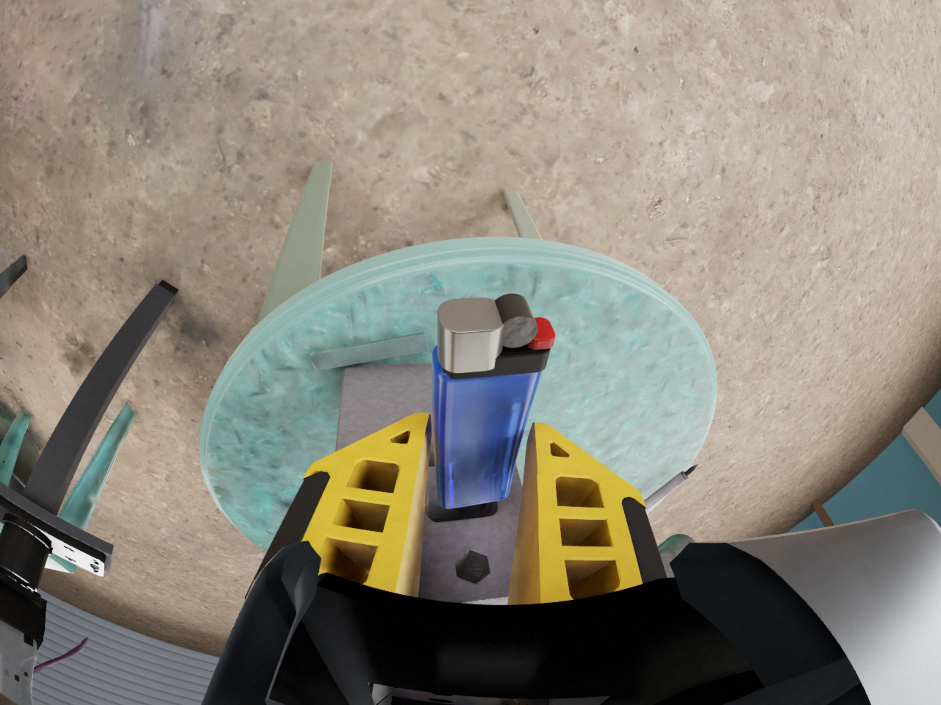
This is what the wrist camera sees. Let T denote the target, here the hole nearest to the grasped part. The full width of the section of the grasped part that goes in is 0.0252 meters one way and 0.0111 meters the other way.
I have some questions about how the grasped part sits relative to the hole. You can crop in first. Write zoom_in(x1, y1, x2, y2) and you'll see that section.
zoom_in(330, 260, 740, 670)
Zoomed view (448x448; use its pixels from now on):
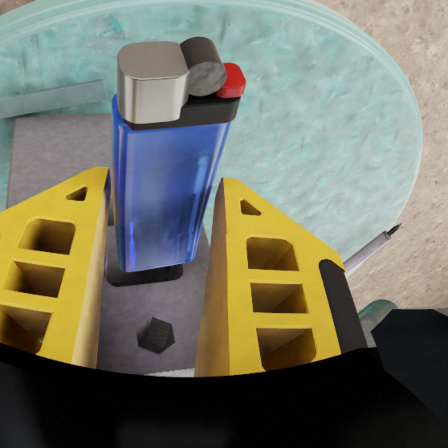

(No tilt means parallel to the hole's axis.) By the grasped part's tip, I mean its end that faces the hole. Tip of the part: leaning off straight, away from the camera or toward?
Away

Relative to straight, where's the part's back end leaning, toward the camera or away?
It's leaning toward the camera.

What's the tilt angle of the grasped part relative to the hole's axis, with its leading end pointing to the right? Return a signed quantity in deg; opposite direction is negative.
1

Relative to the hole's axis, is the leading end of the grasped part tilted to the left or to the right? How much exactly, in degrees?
1° right

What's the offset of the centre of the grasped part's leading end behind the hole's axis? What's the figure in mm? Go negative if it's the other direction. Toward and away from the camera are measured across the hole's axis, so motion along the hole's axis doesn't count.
-3.3

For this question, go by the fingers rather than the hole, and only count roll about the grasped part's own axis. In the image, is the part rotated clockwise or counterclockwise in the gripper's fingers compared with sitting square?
counterclockwise

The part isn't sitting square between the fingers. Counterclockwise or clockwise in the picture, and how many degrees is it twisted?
Counterclockwise, 14°

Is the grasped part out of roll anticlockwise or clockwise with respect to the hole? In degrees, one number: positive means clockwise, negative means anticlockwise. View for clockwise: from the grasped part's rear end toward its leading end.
-1
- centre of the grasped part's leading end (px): (155,253)
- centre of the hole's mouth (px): (143,267)
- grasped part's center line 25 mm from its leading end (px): (161,213)
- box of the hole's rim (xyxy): [103, 250, 183, 286]
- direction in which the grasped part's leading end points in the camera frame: [-0.06, 0.71, 0.70]
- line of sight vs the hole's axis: 32°
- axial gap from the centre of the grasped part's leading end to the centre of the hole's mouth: 15.1 mm
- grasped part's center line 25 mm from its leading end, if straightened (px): (165,204)
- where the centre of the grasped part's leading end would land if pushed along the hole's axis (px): (151,277)
